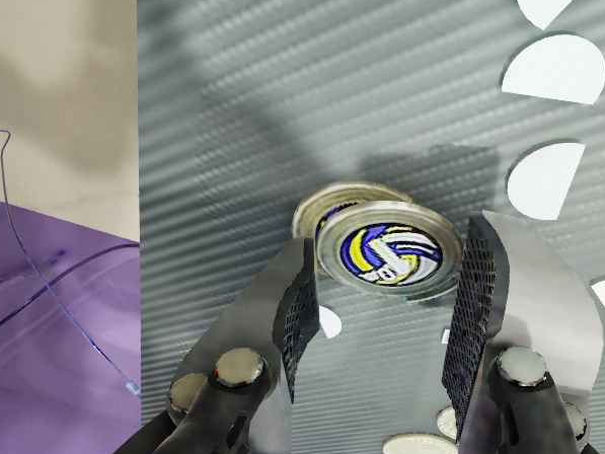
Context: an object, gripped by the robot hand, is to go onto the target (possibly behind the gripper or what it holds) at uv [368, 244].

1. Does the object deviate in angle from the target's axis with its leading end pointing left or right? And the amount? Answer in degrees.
Left, 2 deg

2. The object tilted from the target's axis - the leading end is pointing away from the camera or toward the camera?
Toward

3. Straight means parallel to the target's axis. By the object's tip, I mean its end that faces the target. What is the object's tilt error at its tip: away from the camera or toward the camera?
The tip is off by 6° toward the camera.

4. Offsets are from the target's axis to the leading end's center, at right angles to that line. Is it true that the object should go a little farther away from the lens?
Yes

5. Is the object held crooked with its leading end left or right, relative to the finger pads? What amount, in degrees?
Hard to tell from this view: probably between 14 deg left and 17 deg right. A closer look or another angle would help.

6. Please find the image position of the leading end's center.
(394, 255)

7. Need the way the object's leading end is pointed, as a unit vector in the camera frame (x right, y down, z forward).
[0.06, -0.81, 0.58]

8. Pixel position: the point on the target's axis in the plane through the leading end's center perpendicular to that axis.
(367, 254)

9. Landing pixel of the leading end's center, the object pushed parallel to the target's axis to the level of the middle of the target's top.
(395, 244)

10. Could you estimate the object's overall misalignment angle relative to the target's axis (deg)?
6 deg
